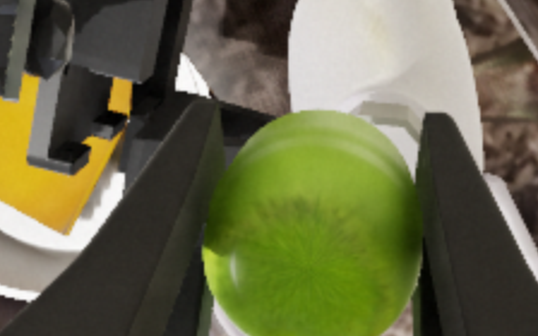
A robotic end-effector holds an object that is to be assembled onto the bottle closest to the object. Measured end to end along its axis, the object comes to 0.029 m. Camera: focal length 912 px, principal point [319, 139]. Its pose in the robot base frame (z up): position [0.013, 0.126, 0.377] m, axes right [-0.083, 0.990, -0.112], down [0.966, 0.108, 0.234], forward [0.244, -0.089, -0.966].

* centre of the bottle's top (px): [377, 173]
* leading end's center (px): [319, 202]
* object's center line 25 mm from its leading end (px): [311, 258]
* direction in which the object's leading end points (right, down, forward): [0.04, -0.18, 0.98]
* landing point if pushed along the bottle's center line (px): [340, 148]
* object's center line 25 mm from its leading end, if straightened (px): [294, 270]

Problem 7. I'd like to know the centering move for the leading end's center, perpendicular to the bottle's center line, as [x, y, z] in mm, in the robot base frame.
[3.6, 6.8, 0.0]

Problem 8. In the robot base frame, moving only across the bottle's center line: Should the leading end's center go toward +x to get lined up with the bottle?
yes

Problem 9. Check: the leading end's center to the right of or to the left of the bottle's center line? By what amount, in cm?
left, 0.73 cm

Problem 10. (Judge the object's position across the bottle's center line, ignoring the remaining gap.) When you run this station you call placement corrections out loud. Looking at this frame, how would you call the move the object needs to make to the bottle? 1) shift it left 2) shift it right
2

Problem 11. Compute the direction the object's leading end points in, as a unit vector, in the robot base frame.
[0.06, -0.07, -1.00]

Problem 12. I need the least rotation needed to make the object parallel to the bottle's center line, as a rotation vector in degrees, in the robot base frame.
[4, 4, 0]

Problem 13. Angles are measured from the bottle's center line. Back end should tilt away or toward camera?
away

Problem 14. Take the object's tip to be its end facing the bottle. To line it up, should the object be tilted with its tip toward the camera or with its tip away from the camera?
Tilt it 4° with its tip toward the camera.

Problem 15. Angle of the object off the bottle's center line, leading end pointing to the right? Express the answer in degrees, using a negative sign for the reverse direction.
-3

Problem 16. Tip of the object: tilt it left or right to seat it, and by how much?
Right by 3°

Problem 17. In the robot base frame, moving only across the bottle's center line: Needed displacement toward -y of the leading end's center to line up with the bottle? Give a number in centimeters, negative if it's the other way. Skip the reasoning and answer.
-0.68

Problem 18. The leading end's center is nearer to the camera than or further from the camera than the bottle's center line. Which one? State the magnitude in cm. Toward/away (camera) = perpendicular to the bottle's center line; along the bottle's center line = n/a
nearer, 0.24 cm
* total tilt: 5°
